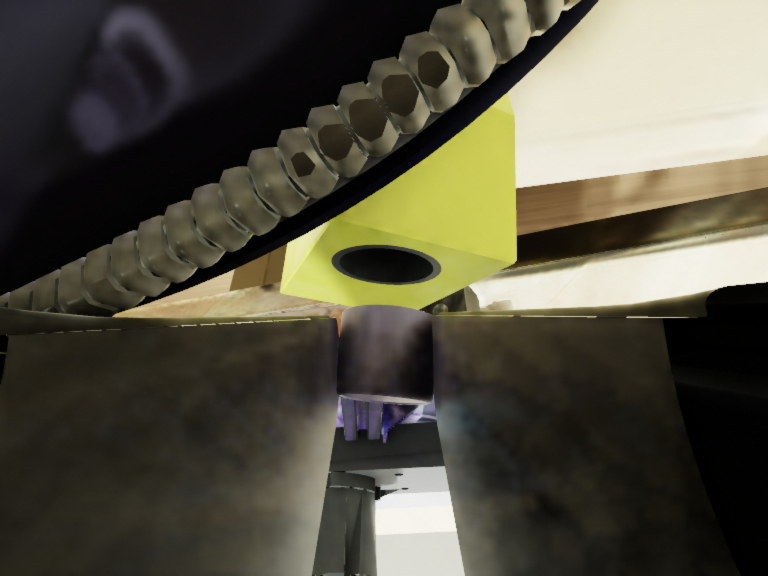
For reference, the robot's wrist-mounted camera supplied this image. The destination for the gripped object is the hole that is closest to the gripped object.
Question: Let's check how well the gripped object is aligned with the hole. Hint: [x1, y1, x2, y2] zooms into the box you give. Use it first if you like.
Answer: [240, 180, 510, 450]
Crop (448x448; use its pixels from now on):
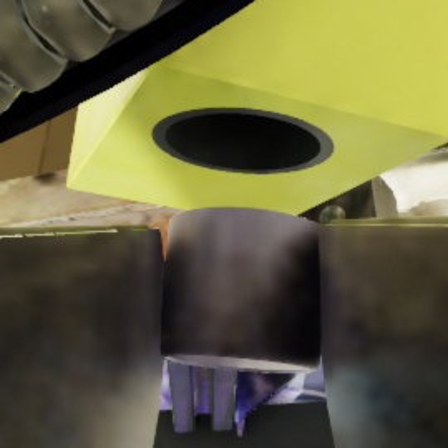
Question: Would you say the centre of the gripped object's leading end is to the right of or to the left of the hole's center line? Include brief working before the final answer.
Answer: Leading end at (248, 229), hole at (242, 144)
Gap along the axis ≈ 10.9 mm
Pushed straight in, it lands at (255, 140)
Its miss has a component of 12.3 px right
Scale that way ≈ 8.39 px/mm
Offset = 12.3 / 8.39 = 1.5 mm
Answer: Right
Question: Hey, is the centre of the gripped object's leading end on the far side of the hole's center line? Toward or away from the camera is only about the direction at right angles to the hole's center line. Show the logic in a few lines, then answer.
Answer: Leading end at (248, 229), hole at (242, 144)
Gap along the axis ≈ 10.9 mm
Pushed straight in, it lands at (255, 140)
Its miss has a component of 5.2 px to the near side
Scale that way ≈ 3.0 px/mm
Offset = 5.2 / 3.0 = 1.7 mm
Answer: No
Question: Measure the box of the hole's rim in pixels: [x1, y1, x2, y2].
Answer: [164, 113, 320, 170]
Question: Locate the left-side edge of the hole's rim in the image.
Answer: (165, 138)
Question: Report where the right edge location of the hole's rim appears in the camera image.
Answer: (320, 150)
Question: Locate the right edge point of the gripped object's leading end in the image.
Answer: (327, 236)
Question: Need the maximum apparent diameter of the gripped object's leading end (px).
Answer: 159 px
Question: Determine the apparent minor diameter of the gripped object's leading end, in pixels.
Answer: 41 px
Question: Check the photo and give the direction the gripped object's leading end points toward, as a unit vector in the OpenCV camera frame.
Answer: [0.09, -0.94, 0.32]
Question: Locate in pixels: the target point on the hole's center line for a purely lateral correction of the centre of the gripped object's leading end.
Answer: (235, 232)
